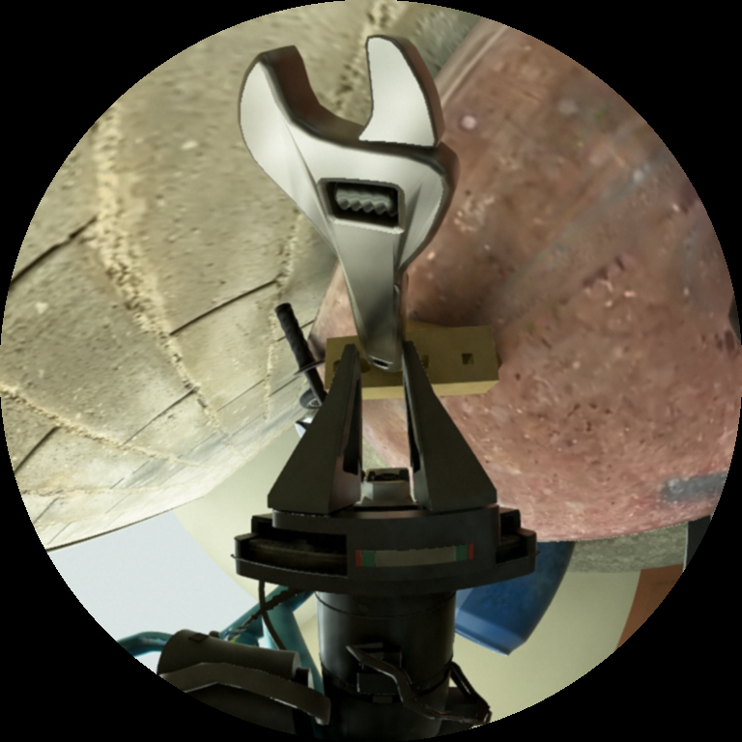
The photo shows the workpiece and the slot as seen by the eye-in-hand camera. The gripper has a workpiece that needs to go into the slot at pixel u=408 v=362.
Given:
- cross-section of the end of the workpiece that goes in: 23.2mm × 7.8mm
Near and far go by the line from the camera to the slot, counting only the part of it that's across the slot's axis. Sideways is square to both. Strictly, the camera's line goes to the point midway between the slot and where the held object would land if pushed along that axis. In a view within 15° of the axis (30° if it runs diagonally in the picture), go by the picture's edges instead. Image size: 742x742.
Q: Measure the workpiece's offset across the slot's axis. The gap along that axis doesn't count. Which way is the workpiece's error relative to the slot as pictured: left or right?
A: Left
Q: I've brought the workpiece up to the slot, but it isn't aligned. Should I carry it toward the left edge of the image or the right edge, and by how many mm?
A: The right edge, 15.0 mm
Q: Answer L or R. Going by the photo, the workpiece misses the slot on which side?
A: L
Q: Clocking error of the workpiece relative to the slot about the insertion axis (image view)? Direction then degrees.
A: CW 21 deg
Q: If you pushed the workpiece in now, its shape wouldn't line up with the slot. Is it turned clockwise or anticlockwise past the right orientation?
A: It's turned clockwise past it.
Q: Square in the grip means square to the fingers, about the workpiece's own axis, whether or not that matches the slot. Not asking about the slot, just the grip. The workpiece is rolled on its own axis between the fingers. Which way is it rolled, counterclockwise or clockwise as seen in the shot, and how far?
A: Clockwise, 23°
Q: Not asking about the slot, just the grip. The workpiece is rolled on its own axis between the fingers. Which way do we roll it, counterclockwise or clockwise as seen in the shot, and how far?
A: Counterclockwise, 23°
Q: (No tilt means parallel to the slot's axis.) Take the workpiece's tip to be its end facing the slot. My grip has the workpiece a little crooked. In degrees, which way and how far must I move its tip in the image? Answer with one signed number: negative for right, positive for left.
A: -8°
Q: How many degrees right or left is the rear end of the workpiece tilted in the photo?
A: 8° right.
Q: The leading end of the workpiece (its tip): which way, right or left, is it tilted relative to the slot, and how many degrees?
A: Left, 8°
